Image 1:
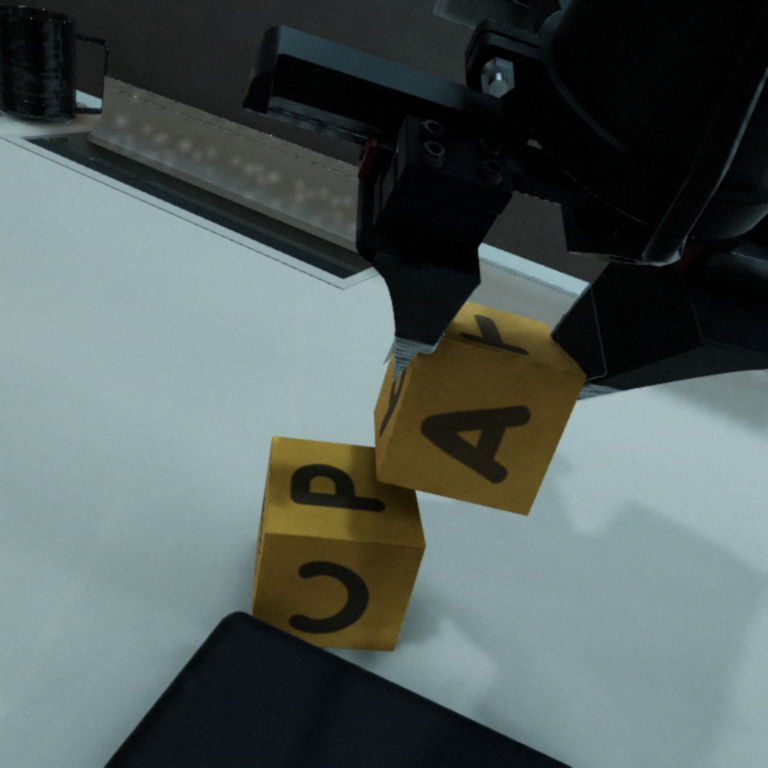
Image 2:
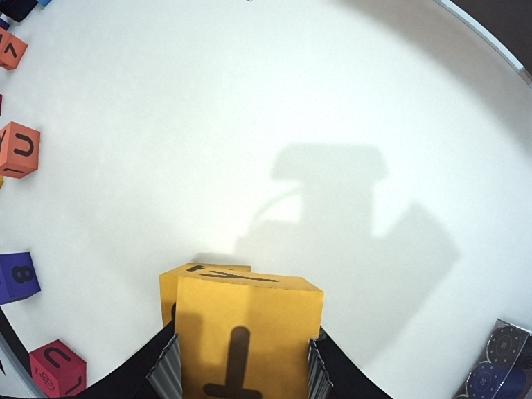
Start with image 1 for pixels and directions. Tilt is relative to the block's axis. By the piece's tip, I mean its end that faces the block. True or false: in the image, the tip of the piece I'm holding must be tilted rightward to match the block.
True

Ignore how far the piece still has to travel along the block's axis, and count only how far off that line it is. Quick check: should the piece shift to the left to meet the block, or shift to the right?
It should shift to the left.

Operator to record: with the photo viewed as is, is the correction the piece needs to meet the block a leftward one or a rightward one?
Leftward

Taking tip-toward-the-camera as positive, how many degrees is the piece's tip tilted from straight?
8 degrees

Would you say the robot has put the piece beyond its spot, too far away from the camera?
Yes

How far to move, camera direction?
15.2 mm toward the camera.

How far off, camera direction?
15.2 mm too far from the camera.

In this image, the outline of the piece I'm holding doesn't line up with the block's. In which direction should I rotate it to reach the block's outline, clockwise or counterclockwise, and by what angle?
Counterclockwise, 5°.

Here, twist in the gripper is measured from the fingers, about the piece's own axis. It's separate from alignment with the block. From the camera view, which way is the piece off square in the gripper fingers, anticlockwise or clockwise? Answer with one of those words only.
clockwise
